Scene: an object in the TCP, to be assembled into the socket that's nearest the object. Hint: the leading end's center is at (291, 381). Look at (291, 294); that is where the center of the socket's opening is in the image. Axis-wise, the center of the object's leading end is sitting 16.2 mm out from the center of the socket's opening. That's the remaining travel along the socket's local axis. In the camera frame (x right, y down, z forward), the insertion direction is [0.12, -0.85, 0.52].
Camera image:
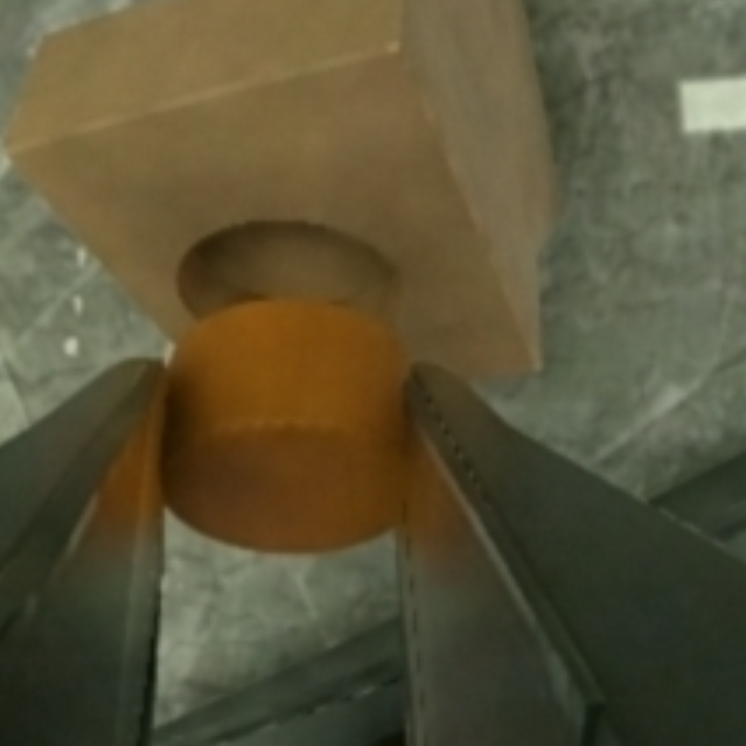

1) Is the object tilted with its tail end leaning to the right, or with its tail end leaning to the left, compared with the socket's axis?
right
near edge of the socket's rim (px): (299, 221)
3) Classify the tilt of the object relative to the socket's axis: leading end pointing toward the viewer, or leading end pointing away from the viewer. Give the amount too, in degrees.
away, 6°
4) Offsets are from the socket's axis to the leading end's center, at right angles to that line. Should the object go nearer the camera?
No
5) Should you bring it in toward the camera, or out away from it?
Out away from it
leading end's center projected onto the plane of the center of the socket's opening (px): (304, 266)
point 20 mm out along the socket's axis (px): (273, 434)
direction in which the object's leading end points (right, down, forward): [0.05, -0.80, 0.60]
